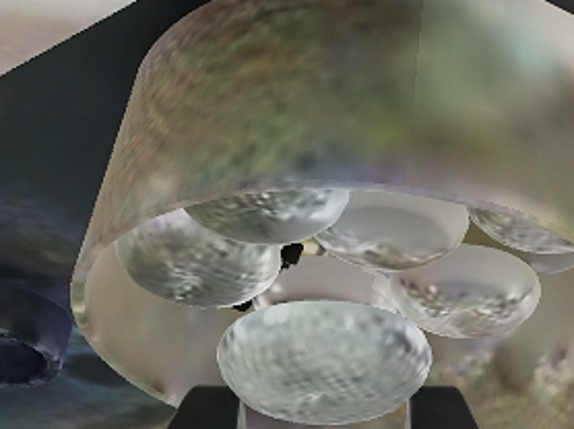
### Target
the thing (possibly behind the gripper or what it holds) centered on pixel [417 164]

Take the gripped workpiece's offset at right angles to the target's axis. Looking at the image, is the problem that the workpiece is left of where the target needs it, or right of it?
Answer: It's left of it.
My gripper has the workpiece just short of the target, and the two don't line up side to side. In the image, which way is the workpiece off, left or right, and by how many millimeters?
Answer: Left, 6 mm
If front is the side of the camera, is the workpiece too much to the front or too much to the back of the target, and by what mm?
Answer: Too much to the front, 5 mm.
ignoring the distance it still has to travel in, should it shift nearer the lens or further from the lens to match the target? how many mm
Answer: further from the lens, 5 mm
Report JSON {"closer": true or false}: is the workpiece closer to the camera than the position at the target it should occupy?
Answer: {"closer": true}
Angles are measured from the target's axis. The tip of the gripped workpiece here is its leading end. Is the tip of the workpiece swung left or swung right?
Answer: It's swung left.
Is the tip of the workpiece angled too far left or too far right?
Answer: Too far left
